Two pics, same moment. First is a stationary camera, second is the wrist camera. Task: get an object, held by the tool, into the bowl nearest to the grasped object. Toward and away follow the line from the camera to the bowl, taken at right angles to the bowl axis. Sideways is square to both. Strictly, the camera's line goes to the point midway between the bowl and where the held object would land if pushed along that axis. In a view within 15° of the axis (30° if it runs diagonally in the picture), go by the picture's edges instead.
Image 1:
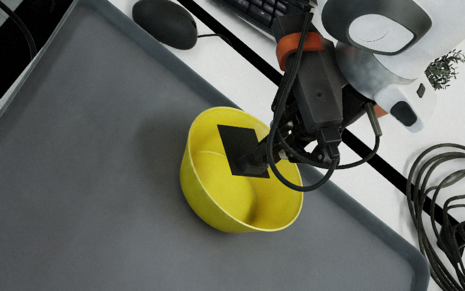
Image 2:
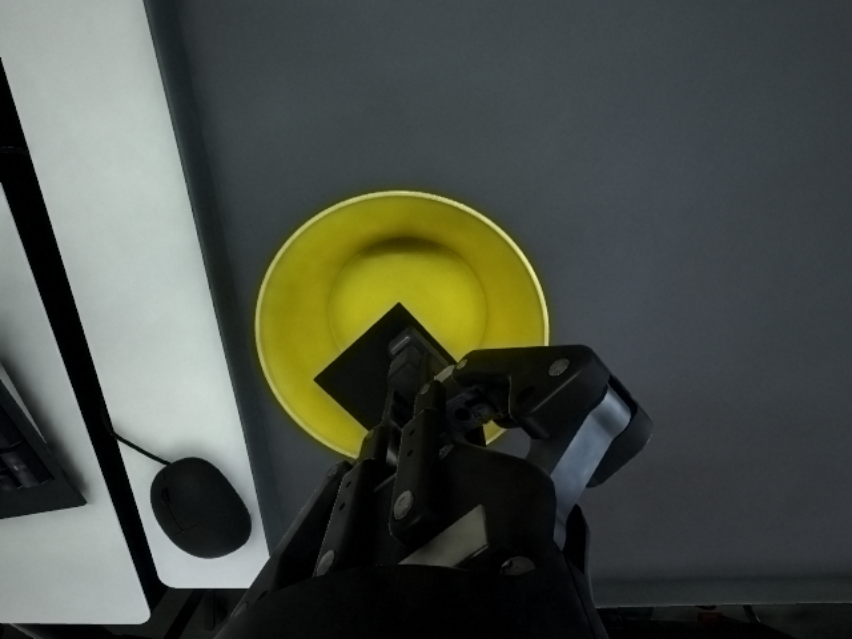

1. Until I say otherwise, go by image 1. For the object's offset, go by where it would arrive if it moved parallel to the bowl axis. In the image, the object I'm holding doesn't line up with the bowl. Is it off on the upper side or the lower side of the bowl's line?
upper
